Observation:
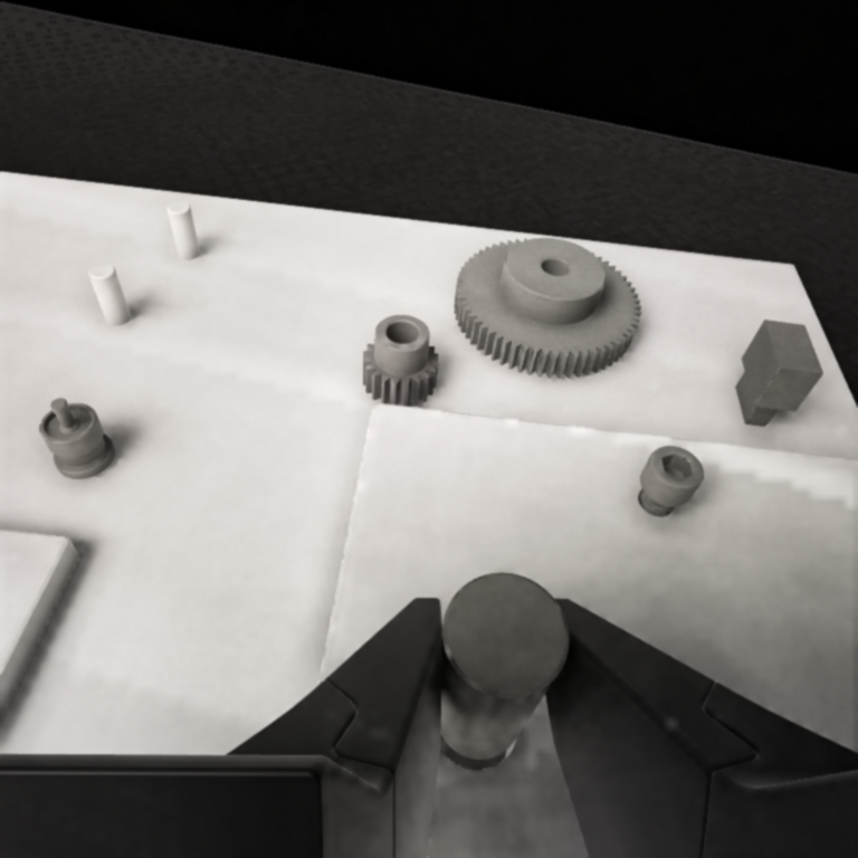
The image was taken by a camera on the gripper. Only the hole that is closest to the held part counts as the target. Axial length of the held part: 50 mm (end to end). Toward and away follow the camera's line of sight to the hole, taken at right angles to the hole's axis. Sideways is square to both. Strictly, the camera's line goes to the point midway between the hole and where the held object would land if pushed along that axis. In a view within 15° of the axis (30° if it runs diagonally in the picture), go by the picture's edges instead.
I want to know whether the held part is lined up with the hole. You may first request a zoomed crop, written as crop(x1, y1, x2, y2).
crop(320, 490, 680, 850)
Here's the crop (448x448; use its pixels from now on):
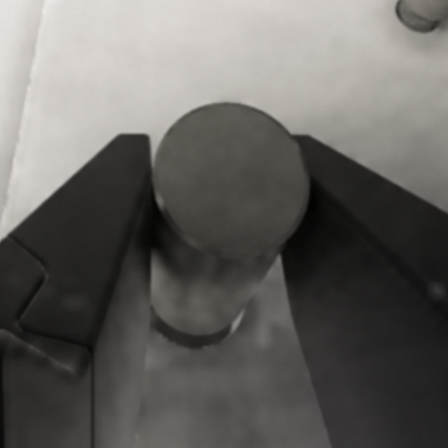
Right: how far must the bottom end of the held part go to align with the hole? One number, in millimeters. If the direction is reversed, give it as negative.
0.2
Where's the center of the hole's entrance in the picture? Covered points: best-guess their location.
(193, 288)
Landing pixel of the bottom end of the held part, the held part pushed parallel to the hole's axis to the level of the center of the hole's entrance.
(192, 289)
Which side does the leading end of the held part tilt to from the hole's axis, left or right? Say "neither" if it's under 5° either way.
neither
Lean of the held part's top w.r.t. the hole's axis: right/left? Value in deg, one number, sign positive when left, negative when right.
1
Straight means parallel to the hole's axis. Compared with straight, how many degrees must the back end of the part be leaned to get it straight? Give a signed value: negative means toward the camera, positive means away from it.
+7°
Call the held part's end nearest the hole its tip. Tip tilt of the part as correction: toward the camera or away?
As correction, the tip should be tilted 7° toward the camera.
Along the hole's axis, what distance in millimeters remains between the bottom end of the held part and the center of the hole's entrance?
6.0 mm
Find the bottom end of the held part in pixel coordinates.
(197, 276)
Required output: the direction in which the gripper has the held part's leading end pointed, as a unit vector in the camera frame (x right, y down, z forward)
[-0.01, 0.56, 0.83]
